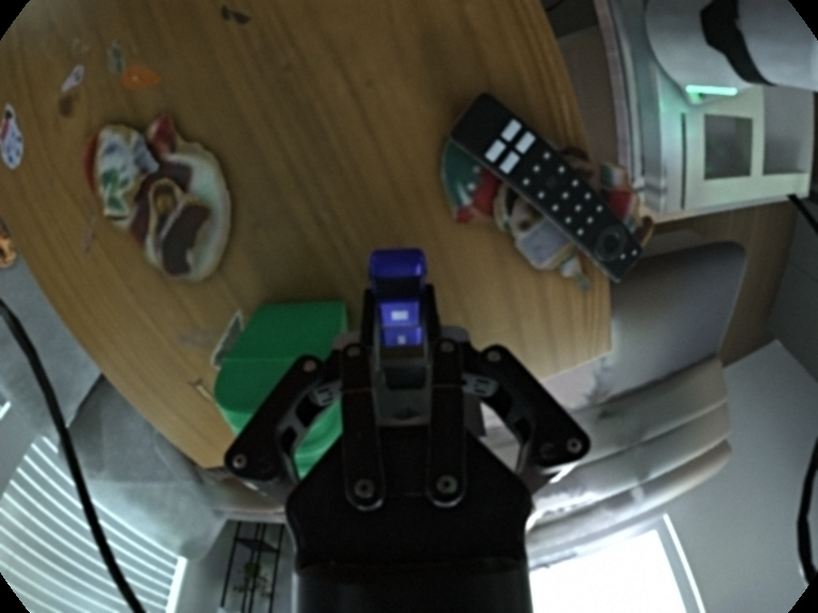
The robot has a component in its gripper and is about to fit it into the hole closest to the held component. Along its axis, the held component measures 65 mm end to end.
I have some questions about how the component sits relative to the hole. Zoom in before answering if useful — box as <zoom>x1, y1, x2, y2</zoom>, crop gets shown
<zoom>290, 230, 510, 450</zoom>
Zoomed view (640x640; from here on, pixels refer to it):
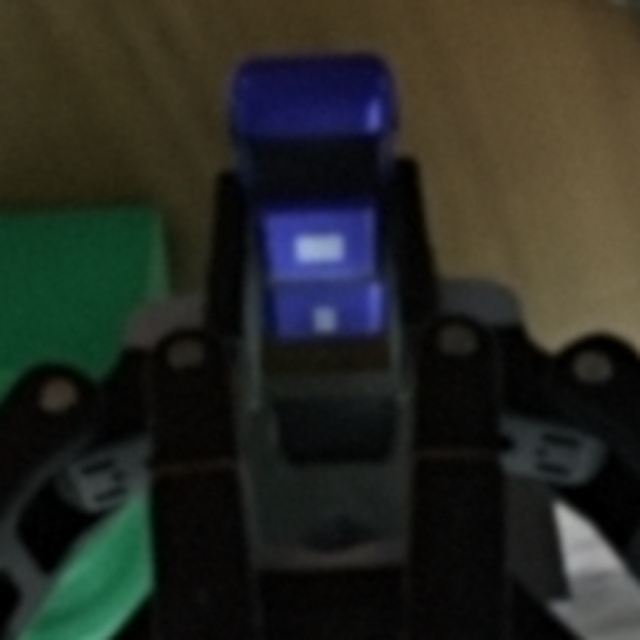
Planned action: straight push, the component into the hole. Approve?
Not yet. Shift the component 1.7 mm right and 2.4 mm closer to the camera. Then slide it straight in.
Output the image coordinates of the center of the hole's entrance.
(336, 429)
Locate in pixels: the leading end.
(326, 326)
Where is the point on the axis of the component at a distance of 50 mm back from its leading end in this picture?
(314, 134)
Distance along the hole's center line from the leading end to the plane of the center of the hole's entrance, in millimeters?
34.8 mm
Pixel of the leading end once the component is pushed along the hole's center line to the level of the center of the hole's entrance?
(328, 421)
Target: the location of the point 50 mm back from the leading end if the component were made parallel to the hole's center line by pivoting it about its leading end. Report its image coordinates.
(321, 134)
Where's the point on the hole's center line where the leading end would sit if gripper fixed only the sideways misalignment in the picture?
(334, 335)
